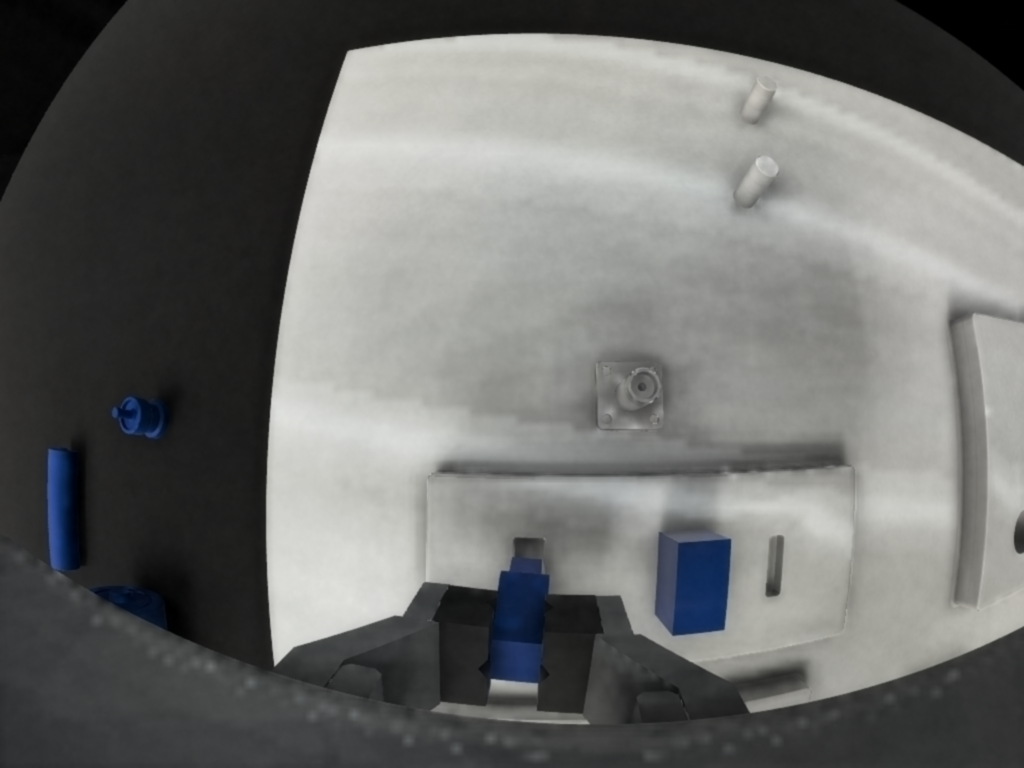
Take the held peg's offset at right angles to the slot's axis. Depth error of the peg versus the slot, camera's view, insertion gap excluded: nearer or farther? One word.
farther
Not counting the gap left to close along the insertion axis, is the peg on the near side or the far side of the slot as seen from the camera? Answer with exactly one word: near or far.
far
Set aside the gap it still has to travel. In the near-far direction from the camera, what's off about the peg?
It's too far from the camera.
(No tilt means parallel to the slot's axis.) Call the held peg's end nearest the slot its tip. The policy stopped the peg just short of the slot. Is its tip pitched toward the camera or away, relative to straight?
Its tip is pitched toward the camera.
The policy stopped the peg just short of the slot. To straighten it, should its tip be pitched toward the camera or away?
Its tip should be pitched away from the camera.
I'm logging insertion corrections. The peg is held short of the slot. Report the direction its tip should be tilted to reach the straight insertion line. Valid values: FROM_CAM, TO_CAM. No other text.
FROM_CAM
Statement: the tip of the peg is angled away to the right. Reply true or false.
true
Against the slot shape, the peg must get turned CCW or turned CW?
CCW
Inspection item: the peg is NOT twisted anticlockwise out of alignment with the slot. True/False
True
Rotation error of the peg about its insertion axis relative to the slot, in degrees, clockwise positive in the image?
+4
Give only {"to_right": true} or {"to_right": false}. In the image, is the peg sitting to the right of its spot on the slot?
{"to_right": false}
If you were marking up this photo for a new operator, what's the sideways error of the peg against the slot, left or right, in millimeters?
Left, 0.8 mm
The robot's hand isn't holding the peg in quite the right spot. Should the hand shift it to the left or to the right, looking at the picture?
It should shift it to the right.
